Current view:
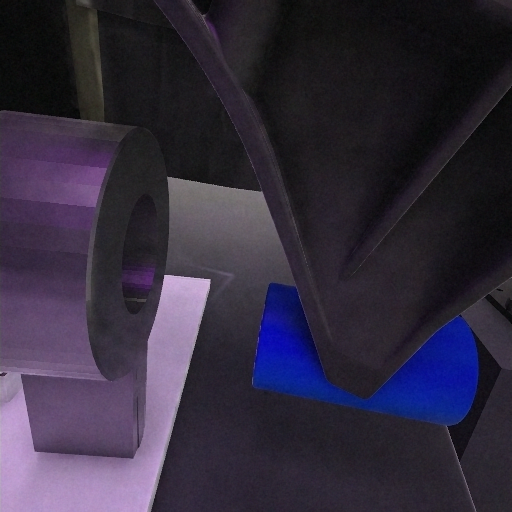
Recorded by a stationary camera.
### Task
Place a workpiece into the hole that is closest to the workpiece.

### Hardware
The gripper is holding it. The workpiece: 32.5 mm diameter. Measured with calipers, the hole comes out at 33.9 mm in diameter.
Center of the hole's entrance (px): (142, 254)
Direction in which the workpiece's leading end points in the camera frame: [-0.98, -0.16, 0.09]
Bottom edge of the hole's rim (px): (134, 314)
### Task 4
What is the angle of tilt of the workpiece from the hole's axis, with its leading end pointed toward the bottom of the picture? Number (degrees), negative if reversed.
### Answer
-4
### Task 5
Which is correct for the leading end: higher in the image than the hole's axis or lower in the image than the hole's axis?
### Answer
Lower
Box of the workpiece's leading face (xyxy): [250, 282, 268, 386]
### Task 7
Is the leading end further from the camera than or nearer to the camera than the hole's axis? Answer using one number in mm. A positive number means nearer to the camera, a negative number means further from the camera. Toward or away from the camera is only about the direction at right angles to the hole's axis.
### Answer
-11.7
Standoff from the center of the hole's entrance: 36.5 mm
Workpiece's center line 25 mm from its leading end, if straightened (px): (337, 339)
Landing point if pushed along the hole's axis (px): (143, 322)
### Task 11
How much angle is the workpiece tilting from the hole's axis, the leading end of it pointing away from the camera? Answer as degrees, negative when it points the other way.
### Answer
+8
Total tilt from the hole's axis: 9°
